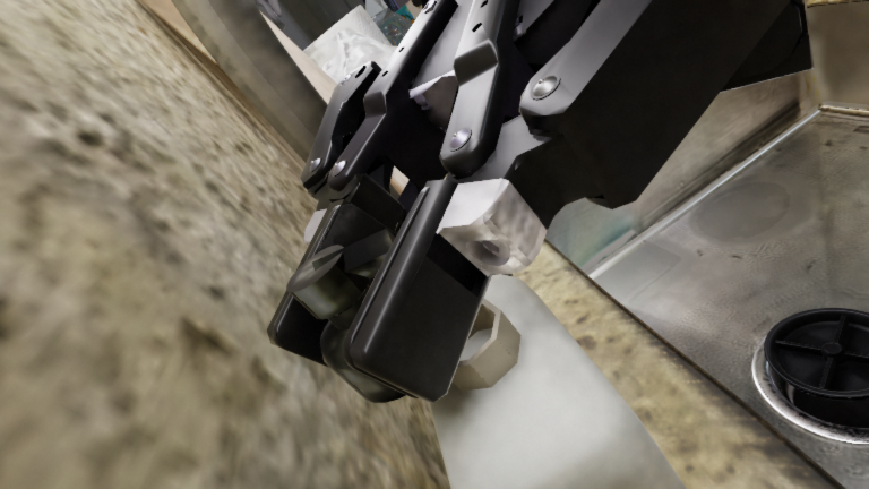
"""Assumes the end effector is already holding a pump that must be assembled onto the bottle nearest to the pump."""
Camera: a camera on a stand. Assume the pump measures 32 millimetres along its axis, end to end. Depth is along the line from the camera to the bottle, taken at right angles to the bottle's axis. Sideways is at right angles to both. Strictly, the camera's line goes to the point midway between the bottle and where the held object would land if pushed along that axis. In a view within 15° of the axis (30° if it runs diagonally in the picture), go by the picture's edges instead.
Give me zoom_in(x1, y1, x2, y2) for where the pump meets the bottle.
zoom_in(260, 189, 560, 489)
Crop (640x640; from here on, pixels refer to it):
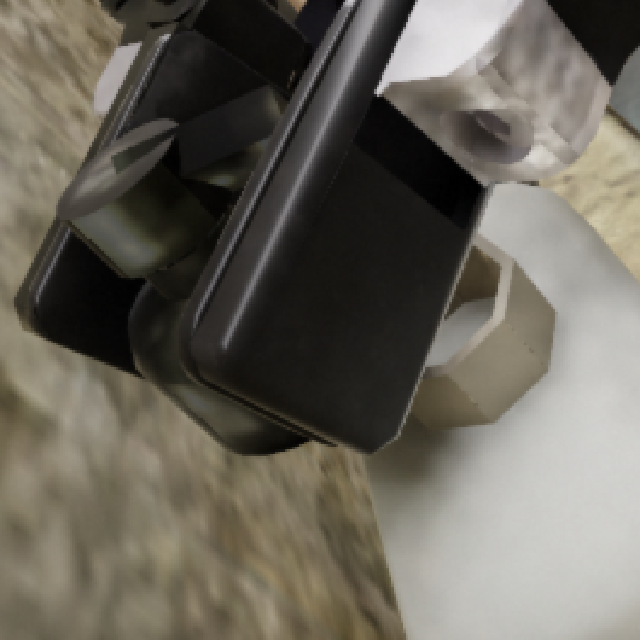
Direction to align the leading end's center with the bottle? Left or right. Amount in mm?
right, 13.8 mm
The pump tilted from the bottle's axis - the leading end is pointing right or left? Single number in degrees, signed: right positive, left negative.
-1
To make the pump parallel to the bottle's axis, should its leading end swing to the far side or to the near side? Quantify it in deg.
0°
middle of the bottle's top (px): [434, 306]
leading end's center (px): [306, 362]
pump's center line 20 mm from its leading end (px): [186, 241]
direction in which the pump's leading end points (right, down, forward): [0.56, 0.71, 0.43]
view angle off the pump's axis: 56°
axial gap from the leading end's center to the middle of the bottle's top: 3.0 mm
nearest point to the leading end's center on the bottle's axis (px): [418, 289]
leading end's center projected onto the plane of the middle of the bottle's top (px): [323, 378]
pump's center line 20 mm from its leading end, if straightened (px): [183, 244]
